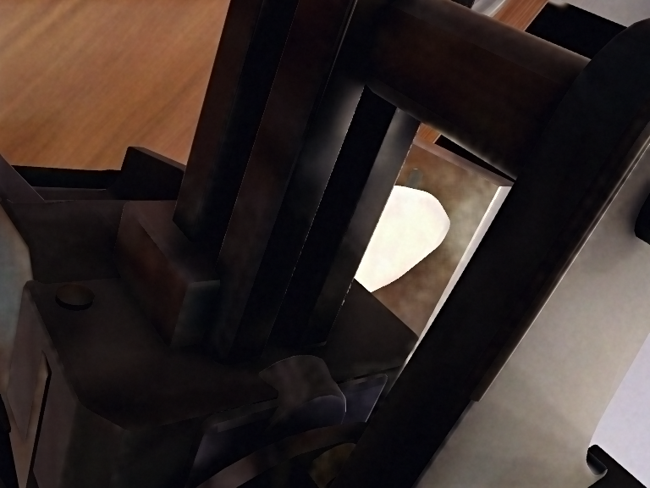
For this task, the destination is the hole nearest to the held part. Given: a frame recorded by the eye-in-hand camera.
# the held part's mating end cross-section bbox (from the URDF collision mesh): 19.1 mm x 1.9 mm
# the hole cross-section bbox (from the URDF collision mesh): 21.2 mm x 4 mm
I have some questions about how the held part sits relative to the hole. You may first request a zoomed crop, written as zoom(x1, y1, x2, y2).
zoom(360, 110, 630, 380)
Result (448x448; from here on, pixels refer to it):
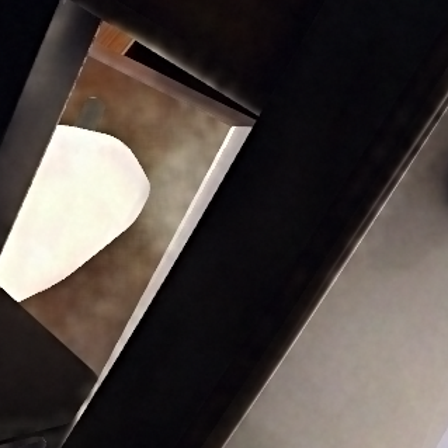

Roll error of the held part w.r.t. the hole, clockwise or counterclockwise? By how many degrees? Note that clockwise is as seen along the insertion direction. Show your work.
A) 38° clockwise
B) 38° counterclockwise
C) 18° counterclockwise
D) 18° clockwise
Across its leading end, its midline runs from [144, 206] to [148, 174]
Matched to the hole, that would run from [139, 205] to [153, 176]
So it's rolled about 18° counterclockwise
So: C

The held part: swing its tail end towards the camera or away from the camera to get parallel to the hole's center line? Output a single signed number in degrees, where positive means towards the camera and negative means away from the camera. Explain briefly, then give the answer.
If it were straight, the held part would be seen about 18° from end-on
It's seen about 30° from end-on
Its tail end leans 30 - 18 = 12° away from the camera, so its leading end points towards the camera
So: 12

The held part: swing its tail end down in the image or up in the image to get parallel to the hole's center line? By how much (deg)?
up, 1°

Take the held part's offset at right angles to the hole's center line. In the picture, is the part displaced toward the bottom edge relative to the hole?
Yes

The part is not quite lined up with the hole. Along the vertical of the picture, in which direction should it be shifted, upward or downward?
Upward

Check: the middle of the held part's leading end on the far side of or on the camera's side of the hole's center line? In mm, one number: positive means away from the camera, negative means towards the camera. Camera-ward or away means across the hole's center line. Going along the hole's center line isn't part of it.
-12.7
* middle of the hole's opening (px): [70, 158]
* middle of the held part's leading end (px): [146, 190]
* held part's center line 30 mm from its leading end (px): [33, 209]
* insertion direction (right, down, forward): [0.49, -0.07, 0.87]
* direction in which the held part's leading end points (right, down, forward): [0.66, -0.11, 0.75]
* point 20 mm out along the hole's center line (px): [19, 160]
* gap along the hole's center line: 1.1 mm
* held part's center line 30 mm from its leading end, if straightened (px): [75, 201]
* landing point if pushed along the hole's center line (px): [148, 190]
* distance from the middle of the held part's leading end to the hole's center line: 14.1 mm
